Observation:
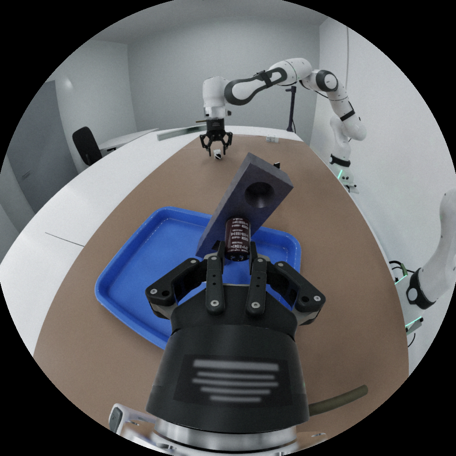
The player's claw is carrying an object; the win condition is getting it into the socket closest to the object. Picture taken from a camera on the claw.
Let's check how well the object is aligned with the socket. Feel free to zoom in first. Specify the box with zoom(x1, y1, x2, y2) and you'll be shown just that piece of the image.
zoom(190, 160, 290, 260)
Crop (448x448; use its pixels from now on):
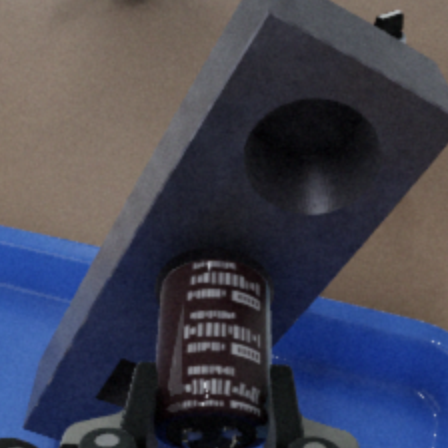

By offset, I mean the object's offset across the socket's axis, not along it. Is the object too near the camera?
Yes

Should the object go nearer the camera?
No

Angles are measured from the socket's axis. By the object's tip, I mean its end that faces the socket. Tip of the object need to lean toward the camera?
No

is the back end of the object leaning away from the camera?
yes
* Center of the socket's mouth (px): (214, 292)
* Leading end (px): (215, 289)
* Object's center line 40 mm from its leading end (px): (211, 420)
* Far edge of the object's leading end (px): (214, 317)
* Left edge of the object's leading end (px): (161, 287)
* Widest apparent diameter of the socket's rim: 119 px
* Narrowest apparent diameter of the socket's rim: 86 px
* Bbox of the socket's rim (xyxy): [155, 247, 274, 333]
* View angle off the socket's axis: 43.5°
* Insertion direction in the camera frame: [0.08, -0.70, 0.71]
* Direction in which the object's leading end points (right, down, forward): [0.06, -0.83, 0.55]
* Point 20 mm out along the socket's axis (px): (211, 343)
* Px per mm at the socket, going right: 3.4
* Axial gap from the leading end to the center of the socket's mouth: 6 mm
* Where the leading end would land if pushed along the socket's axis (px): (216, 273)
